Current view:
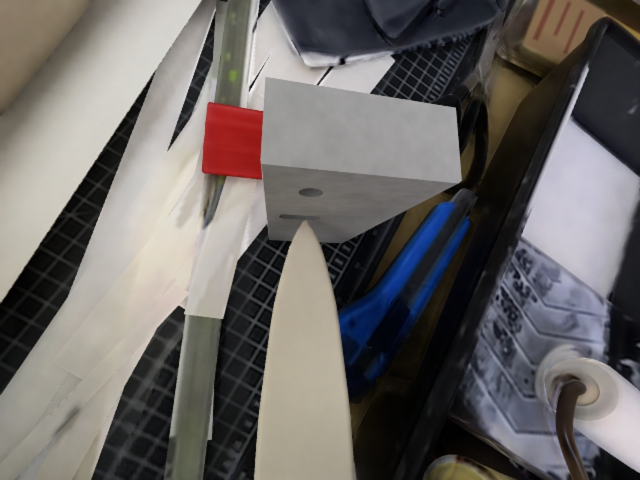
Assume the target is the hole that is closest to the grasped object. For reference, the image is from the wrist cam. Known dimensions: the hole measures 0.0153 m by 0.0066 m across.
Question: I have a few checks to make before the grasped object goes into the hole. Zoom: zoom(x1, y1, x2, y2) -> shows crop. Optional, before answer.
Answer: zoom(210, 200, 420, 410)
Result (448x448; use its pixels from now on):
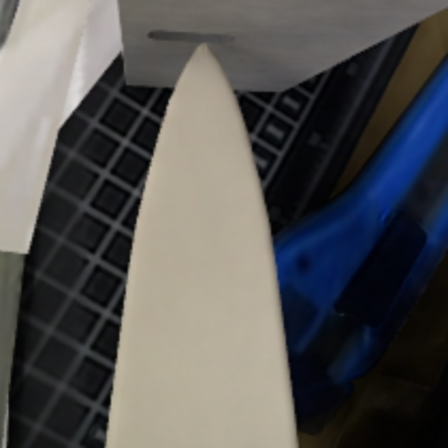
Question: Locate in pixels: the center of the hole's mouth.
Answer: (192, 37)
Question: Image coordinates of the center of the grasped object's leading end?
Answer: (203, 44)
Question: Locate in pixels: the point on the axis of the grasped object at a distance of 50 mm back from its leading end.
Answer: (201, 372)
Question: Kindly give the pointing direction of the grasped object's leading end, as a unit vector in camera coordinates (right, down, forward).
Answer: [-0.02, -0.92, 0.38]
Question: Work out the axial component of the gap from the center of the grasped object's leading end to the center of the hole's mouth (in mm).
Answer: 2 mm
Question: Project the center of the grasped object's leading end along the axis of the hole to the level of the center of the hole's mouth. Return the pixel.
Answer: (204, 35)
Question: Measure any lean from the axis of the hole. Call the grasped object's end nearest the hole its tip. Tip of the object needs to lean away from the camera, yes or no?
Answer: No
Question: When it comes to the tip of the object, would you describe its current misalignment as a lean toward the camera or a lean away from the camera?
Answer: Away
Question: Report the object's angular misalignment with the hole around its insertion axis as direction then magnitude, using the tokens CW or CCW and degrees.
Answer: CCW 8
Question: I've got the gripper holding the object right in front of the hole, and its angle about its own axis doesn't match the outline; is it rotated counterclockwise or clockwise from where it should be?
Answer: It's rotated 8° counterclockwise from where it should be.
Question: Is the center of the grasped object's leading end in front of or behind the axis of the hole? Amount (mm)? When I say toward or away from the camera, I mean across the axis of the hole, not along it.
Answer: in front, 2 mm
